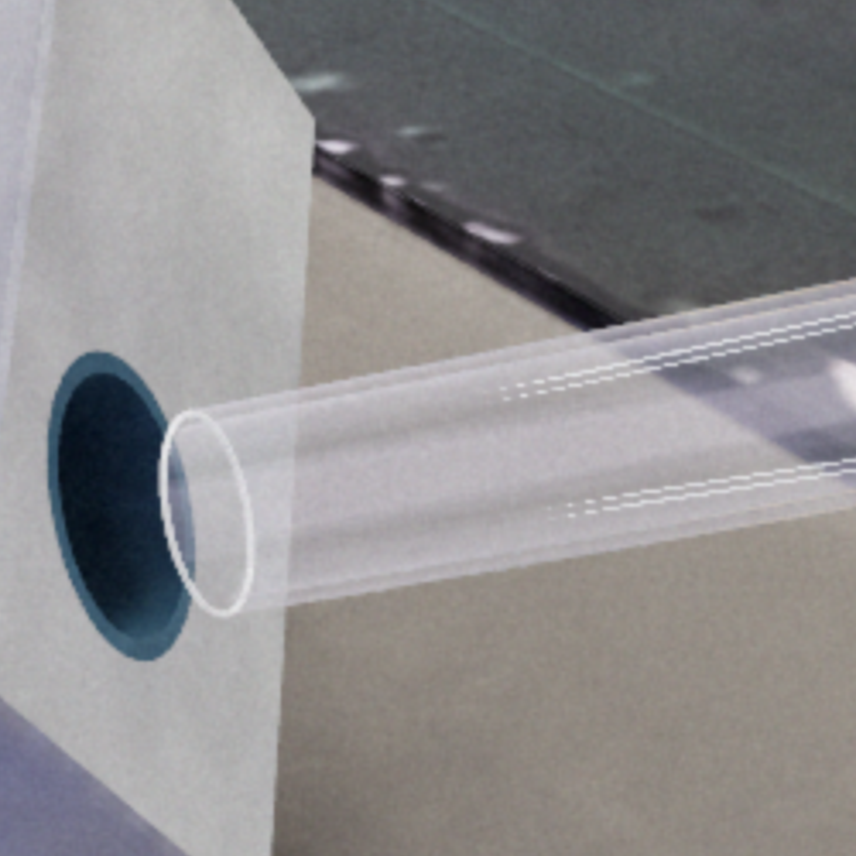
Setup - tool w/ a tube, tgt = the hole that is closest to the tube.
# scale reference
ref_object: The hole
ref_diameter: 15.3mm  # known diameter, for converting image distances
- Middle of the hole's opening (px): [124, 505]
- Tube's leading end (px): [205, 514]
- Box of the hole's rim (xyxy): [58, 371, 185, 638]
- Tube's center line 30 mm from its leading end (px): [719, 419]
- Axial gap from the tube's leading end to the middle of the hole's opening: 3 mm
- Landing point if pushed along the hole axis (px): [162, 522]
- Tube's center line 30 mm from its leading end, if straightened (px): [717, 419]
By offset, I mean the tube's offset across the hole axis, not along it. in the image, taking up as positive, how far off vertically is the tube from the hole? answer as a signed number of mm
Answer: -1 mm
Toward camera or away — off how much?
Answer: 5 mm away from the camera.
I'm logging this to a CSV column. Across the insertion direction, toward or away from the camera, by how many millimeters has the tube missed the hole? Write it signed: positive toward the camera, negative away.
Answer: -5
